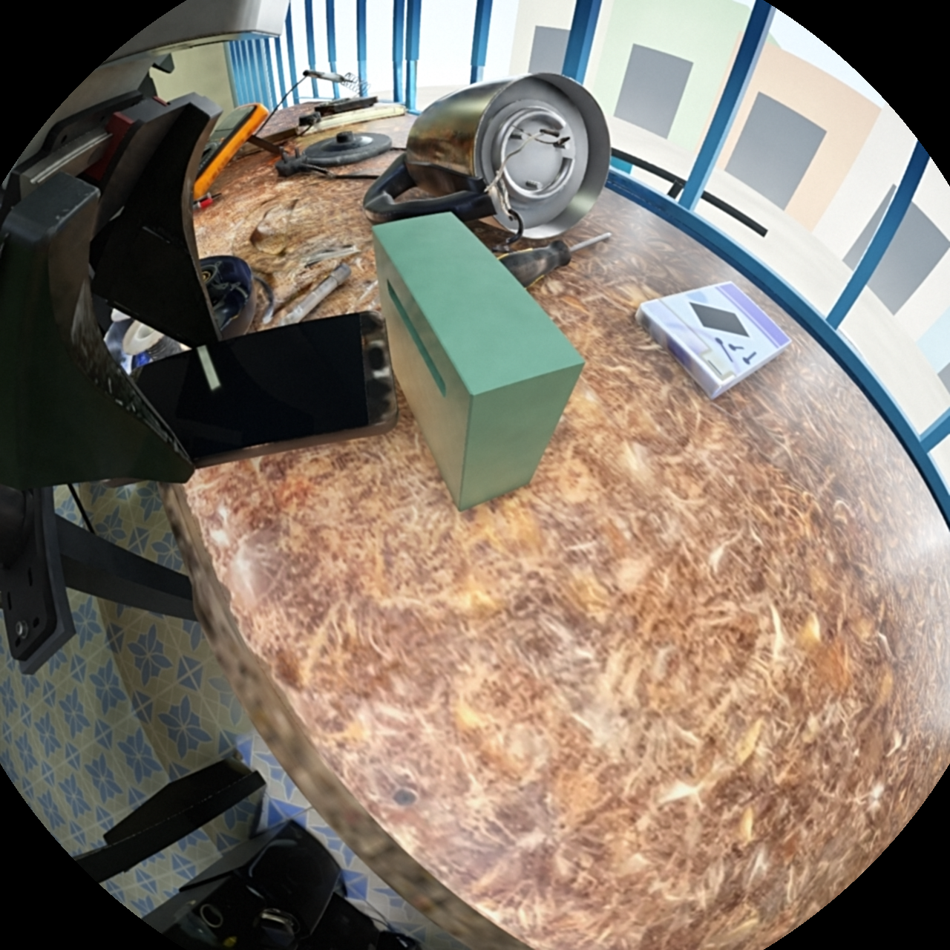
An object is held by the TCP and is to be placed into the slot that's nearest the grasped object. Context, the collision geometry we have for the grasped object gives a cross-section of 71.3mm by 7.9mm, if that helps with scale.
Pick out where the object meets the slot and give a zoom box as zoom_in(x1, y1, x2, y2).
zoom_in(60, 200, 550, 690)
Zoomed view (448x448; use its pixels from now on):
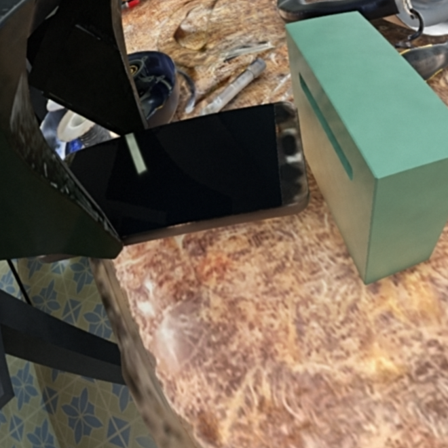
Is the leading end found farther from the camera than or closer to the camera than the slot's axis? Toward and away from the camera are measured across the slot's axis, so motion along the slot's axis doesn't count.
farther
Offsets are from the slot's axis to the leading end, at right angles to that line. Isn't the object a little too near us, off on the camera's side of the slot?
No
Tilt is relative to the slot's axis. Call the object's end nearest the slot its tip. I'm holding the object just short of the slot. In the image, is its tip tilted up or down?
Down
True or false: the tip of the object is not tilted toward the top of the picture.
True
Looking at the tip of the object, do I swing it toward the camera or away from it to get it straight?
Away
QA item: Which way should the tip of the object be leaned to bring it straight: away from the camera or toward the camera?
The tip should be leaned 7° away from the camera.
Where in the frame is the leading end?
[302, 148]
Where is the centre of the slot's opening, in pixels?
[321, 119]
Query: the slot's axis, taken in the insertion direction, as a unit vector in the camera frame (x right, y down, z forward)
[0.90, -0.35, 0.25]
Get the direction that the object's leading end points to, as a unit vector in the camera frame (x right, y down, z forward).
[0.97, -0.16, 0.20]
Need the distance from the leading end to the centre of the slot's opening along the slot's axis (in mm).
10.5 mm
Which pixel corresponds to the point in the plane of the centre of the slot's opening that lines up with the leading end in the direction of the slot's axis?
[323, 142]
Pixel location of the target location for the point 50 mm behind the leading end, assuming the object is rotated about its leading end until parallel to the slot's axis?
[203, 183]
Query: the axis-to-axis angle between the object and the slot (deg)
12°
